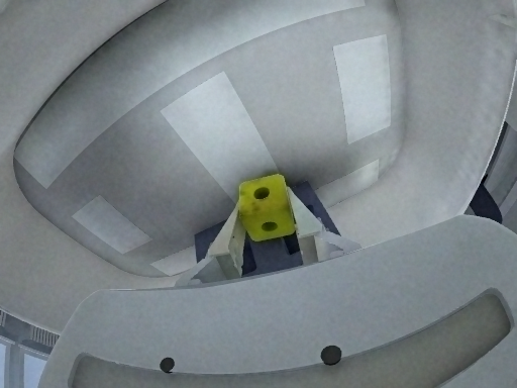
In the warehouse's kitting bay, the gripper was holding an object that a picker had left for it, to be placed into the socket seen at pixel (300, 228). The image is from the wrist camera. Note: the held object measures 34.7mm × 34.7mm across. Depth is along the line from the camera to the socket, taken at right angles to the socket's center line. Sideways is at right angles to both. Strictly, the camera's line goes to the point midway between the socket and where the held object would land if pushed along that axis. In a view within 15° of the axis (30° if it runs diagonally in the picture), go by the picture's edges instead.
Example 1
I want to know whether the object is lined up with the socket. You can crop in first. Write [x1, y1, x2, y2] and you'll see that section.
[220, 160, 380, 320]
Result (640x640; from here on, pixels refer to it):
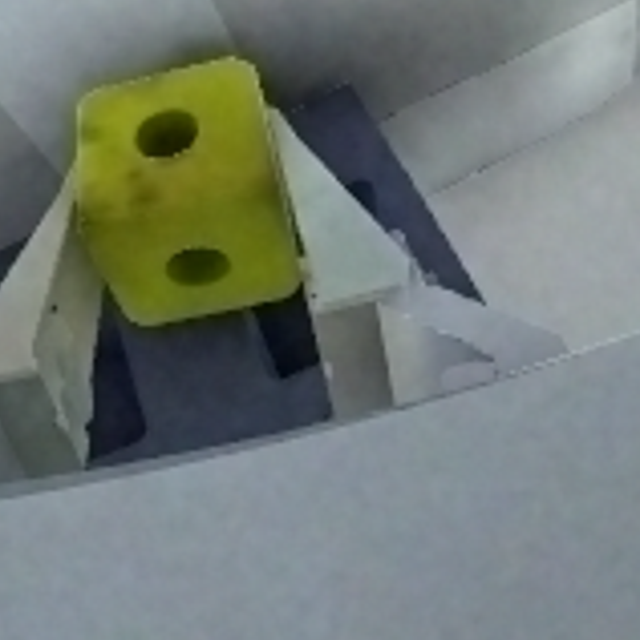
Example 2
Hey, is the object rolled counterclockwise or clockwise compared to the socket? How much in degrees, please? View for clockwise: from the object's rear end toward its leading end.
11° clockwise
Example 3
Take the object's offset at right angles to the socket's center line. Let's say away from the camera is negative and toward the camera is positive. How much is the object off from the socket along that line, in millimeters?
-14 mm
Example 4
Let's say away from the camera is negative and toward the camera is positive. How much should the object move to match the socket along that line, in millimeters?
+14 mm
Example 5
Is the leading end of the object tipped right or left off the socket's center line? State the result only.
left
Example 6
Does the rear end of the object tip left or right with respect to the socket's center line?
right
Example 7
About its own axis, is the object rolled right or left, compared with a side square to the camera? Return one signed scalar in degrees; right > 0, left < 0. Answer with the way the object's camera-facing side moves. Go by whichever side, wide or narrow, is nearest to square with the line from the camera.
-11
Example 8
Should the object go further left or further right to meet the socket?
right
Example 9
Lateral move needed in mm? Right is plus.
17 mm
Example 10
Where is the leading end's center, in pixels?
(209, 246)
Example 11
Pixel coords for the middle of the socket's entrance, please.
(322, 274)
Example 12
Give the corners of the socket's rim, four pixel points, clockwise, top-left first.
(216, 247), (367, 174), (440, 304), (271, 385)
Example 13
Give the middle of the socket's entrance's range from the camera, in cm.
18.1 cm
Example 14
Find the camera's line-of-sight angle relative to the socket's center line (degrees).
32
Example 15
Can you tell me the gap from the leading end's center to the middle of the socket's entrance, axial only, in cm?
0.9
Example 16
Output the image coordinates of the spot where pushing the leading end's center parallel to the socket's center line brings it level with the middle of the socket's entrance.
(223, 267)
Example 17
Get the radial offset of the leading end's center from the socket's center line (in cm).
2.2
